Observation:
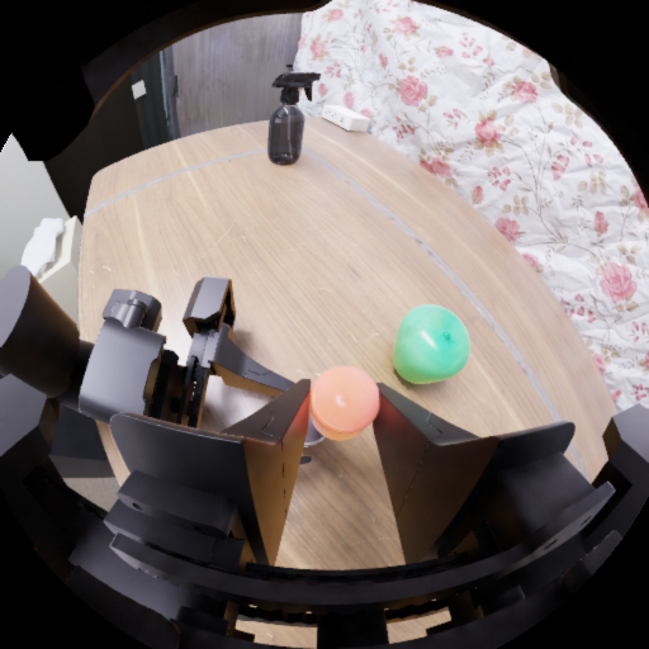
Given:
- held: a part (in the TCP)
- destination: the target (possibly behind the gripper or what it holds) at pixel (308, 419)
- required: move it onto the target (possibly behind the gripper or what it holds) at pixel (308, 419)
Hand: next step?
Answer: Tilt the part's rear end 8° right and 3° down in the image, pivoting on its leading end. Move the part 13.6 mm left and 2.9 mm down in the image. Then push it straight on.
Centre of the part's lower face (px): (339, 411)
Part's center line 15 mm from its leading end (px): (343, 404)
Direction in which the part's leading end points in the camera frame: [-0.03, 0.53, 0.85]
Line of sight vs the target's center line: 9°

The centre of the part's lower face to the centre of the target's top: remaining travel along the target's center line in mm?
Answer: Unclear when looking along the axis: roughly 6 to 20 mm. A look from the side would settle it.
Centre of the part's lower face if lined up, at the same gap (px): (310, 417)
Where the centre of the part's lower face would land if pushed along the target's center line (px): (335, 414)
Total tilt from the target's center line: 8°
